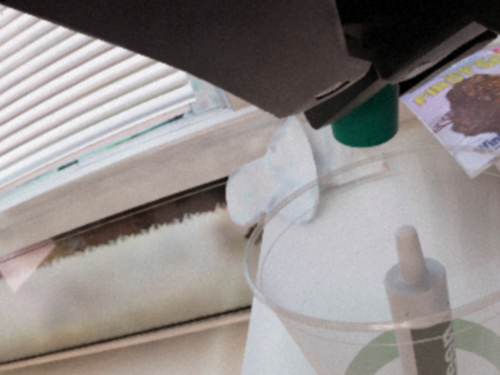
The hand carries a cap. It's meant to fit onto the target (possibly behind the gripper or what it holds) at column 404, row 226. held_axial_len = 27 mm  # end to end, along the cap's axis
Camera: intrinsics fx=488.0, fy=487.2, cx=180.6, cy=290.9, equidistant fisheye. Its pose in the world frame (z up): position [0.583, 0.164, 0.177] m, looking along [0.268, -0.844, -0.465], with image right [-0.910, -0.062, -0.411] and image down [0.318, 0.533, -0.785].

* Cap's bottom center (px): (366, 129)
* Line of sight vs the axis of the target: 60.4°
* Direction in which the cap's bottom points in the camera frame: [0.28, 0.67, 0.68]
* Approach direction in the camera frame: [0.41, 0.78, 0.46]
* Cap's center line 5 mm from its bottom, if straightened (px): (360, 111)
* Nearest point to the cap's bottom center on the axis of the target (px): (380, 132)
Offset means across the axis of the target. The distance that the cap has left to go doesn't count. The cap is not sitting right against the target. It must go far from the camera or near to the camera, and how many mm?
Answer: Near to the camera, by 4 mm.
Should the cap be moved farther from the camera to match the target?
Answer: No
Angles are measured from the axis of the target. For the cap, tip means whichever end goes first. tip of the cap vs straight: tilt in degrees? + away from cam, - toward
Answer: +11.6°
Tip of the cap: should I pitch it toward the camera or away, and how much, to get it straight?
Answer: Toward, 11.6°
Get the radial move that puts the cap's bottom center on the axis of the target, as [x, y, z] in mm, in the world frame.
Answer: [-2.1, 5.0, 0.0]
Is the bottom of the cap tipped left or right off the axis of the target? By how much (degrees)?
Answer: Left, 10.7°
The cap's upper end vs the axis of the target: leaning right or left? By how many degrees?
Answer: Right, 10.7°
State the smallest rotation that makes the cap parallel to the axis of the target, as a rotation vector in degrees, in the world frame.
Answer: [14, 8, 0]
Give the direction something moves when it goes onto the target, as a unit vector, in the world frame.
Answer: [0.00, 0.00, -1.00]
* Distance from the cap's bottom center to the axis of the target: 5 mm
